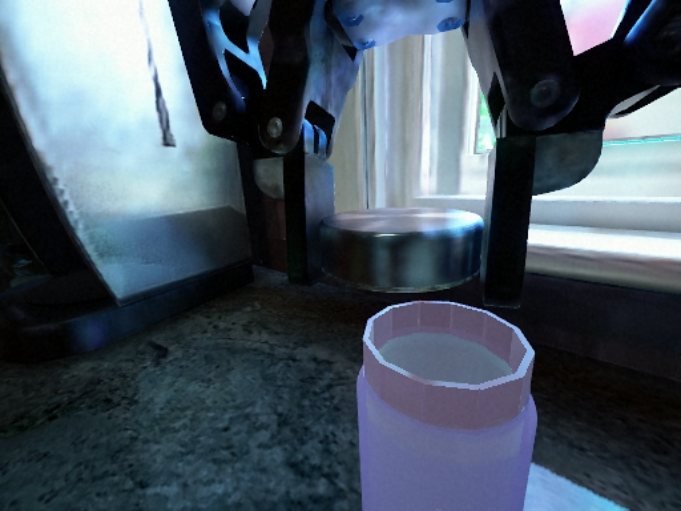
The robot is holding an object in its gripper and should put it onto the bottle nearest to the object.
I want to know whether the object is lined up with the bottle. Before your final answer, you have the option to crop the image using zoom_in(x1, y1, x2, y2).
zoom_in(210, 80, 600, 470)
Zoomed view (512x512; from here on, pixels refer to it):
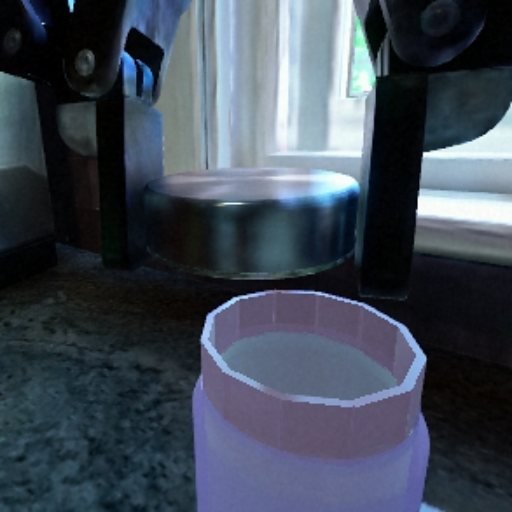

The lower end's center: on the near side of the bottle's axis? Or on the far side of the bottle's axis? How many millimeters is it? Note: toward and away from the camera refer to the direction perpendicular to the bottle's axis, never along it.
far side, 16.2 mm

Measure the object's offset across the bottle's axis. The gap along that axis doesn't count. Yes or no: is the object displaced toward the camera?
No

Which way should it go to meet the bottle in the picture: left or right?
Right

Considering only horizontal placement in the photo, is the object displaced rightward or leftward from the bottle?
It's displaced leftward.

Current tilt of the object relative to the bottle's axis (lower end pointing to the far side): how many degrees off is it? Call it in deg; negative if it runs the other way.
0
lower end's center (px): (245, 240)
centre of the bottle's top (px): (303, 333)
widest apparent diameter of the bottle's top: 224 px
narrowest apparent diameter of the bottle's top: 111 px
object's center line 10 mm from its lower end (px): (245, 197)
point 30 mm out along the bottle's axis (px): (310, 173)
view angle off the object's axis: 72°
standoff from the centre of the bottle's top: 12.7 mm
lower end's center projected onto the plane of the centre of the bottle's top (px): (245, 292)
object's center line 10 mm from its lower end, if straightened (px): (245, 197)
